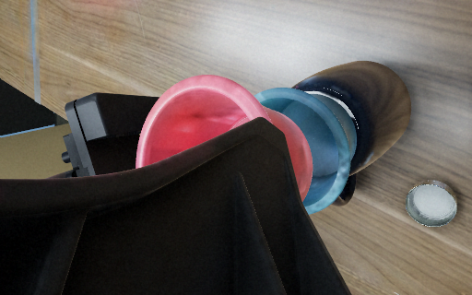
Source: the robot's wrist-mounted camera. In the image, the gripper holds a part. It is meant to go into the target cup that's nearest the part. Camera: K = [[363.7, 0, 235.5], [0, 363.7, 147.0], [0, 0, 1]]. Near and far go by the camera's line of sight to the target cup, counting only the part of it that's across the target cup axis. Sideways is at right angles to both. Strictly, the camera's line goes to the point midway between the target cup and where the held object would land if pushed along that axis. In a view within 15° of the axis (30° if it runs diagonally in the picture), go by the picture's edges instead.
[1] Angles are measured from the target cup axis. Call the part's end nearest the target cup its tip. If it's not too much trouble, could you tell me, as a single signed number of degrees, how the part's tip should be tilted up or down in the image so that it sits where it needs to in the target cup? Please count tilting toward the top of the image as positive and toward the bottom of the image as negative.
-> +13.4°
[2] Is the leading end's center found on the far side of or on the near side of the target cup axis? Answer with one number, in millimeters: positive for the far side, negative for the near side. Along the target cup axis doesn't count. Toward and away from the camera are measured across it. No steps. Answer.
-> -10.4
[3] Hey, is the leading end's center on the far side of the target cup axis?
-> no
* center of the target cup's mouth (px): (282, 154)
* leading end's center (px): (261, 165)
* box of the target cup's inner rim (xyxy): [235, 98, 338, 208]
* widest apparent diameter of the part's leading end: 112 px
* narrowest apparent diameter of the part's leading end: 95 px
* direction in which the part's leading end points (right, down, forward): [0.59, 0.00, 0.81]
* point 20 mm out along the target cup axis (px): (265, 164)
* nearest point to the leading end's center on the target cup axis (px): (247, 175)
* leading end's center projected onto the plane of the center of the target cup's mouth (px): (296, 146)
